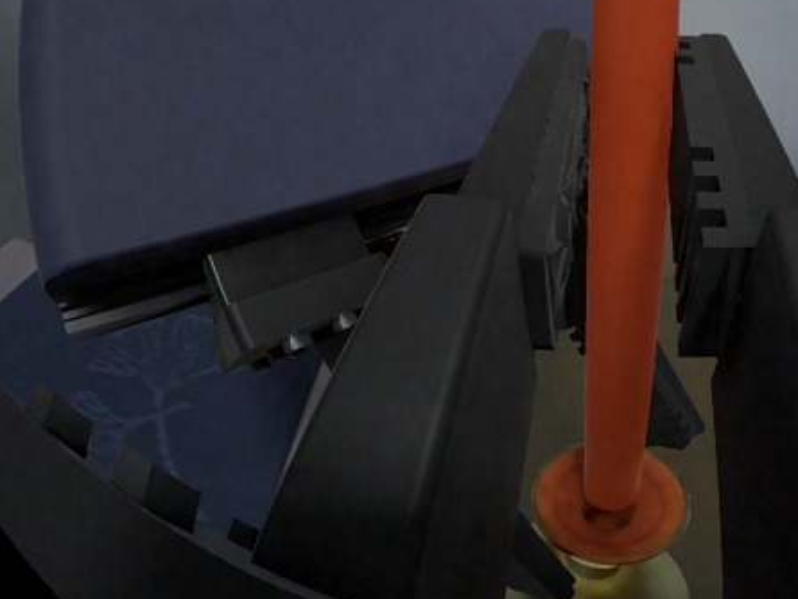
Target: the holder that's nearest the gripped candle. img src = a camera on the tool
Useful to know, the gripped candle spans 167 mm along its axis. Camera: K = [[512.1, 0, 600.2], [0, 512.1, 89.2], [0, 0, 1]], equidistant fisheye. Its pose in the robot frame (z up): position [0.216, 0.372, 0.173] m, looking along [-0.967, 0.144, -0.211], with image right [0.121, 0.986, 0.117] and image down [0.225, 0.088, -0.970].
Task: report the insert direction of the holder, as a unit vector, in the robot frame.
[0.00, 0.00, -1.00]
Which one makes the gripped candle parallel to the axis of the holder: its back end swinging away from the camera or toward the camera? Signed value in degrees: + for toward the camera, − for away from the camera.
-1
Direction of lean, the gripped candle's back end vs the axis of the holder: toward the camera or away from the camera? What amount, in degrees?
1° toward
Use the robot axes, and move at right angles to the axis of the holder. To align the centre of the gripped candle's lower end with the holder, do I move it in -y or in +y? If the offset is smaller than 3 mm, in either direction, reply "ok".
ok
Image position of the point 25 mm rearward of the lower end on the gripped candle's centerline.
[616, 422]
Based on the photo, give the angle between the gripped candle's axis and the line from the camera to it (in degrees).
33
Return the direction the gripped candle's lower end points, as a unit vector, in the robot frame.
[0.01, 0.09, -1.00]
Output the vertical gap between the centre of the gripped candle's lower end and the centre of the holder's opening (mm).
1.4
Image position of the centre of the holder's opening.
[611, 496]
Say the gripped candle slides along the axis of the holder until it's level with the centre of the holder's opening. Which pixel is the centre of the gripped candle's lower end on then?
[610, 494]
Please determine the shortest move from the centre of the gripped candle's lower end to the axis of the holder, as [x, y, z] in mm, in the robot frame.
[0.6, 0.1, 0.0]
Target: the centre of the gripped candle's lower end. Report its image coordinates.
[611, 491]
